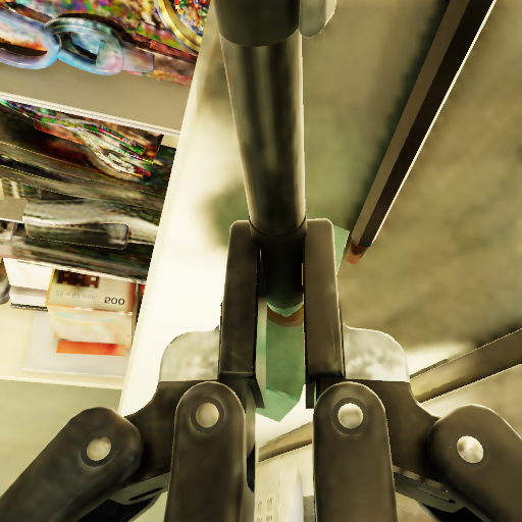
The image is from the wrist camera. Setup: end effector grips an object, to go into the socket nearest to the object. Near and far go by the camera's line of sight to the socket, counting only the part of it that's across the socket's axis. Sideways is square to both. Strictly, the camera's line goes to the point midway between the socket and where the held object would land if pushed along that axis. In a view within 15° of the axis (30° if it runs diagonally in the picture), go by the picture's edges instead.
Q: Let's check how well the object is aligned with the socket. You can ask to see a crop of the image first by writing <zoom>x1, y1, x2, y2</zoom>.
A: <zoom>210, 170, 420, 380</zoom>
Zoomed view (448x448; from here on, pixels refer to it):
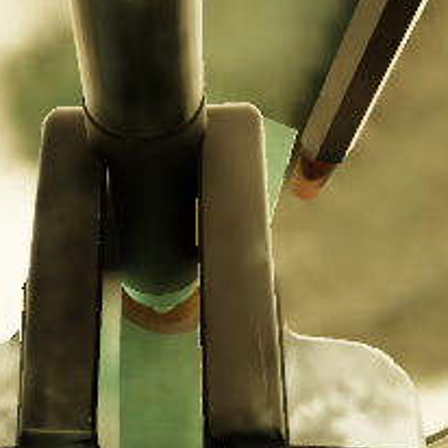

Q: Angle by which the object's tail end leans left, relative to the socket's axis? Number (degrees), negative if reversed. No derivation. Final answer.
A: 15

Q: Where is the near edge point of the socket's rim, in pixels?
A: (143, 316)

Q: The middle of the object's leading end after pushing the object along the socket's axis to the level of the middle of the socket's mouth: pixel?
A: (158, 312)

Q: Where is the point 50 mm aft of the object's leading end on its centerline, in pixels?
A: (139, 49)

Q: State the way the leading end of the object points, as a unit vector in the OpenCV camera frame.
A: [0.09, 0.56, 0.82]

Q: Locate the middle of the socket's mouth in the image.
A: (164, 276)

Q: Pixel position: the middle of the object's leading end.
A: (163, 304)

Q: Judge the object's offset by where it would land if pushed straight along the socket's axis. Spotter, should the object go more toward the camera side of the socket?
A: No

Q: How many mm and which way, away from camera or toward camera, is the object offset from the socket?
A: 5.2 mm toward the camera.
